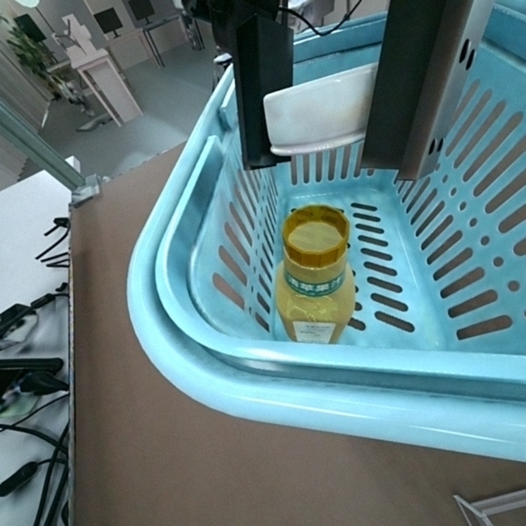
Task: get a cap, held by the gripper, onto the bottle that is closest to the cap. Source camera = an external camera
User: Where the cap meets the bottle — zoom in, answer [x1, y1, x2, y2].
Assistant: [180, 40, 460, 320]
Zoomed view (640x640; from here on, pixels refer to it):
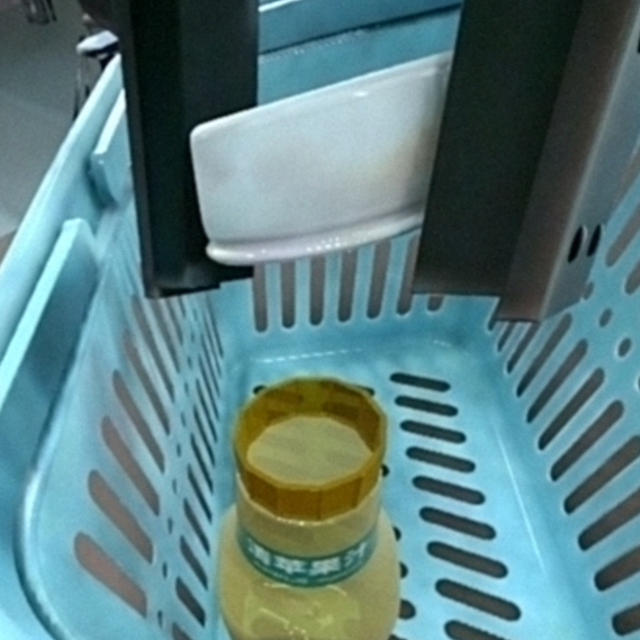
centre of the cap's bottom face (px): (322, 227)
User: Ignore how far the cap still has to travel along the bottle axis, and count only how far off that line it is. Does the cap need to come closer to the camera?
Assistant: Yes.
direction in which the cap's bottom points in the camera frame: [0.22, 0.74, 0.63]
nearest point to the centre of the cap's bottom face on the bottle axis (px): (312, 277)
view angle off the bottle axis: 41°
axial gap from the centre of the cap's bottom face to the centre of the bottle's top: 34.7 mm
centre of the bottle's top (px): (307, 428)
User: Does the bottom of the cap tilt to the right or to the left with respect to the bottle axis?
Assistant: right
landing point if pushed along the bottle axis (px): (314, 383)
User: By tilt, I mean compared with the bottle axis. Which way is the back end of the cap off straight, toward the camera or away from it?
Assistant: Away from the camera, by 17°.
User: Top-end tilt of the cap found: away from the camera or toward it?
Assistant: The top end is tilted 17° away from the camera.
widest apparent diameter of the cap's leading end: 254 px
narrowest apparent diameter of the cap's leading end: 50 px
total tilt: 18°
